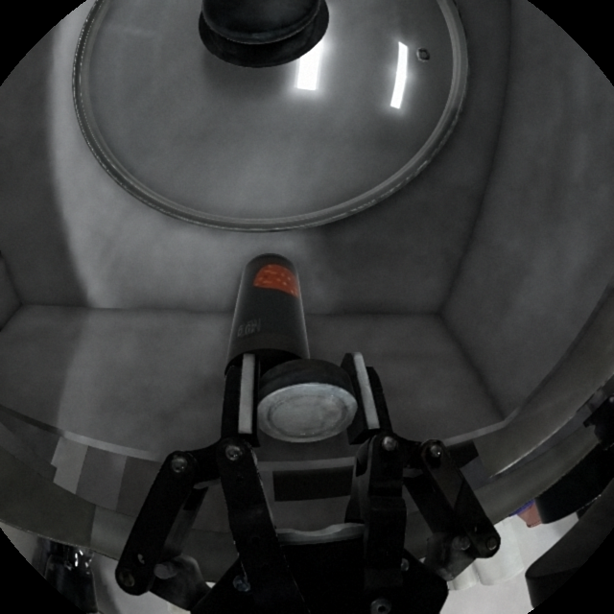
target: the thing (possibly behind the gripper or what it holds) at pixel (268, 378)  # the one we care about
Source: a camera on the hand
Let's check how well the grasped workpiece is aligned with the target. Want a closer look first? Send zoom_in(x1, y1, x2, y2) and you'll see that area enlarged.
zoom_in(180, 250, 470, 540)
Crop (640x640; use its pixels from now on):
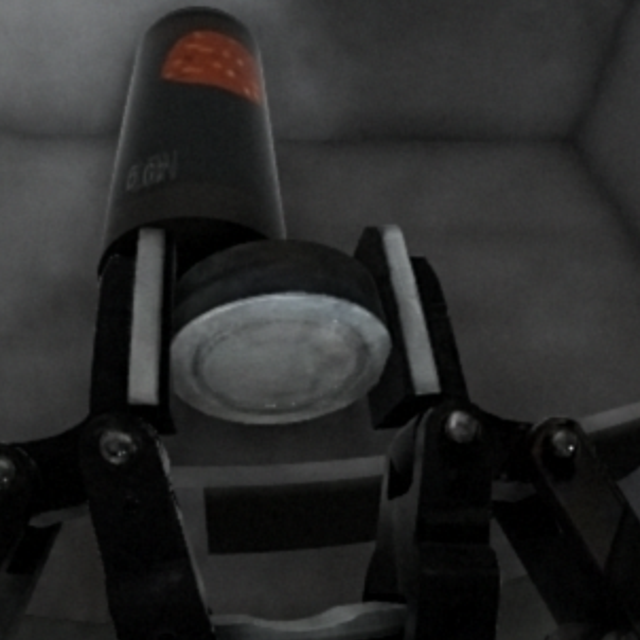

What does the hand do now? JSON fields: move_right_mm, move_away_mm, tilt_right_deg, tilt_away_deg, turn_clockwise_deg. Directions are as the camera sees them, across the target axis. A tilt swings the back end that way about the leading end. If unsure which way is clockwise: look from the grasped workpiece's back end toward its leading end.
{"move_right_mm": -15.3, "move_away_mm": 3.3, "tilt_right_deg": 1, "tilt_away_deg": 5, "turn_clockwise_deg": 0}

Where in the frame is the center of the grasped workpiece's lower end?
[273, 315]

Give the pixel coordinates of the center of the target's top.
[194, 283]

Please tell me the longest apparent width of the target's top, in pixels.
194 px

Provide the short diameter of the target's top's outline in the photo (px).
118 px

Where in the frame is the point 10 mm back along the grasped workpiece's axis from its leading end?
[278, 357]

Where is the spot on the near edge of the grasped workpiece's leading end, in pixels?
[275, 239]

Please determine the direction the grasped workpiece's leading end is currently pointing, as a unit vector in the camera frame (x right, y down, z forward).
[-0.09, -0.53, 0.84]

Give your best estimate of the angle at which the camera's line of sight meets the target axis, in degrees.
53 degrees

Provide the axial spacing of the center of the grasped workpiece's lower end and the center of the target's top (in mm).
11.1 mm

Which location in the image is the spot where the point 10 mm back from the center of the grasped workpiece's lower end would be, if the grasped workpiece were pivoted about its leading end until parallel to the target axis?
[278, 360]

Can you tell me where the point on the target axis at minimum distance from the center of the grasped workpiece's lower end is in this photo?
[194, 328]

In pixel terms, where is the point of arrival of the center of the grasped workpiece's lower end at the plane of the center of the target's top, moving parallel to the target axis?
[268, 270]

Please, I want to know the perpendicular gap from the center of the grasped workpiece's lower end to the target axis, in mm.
15.7 mm
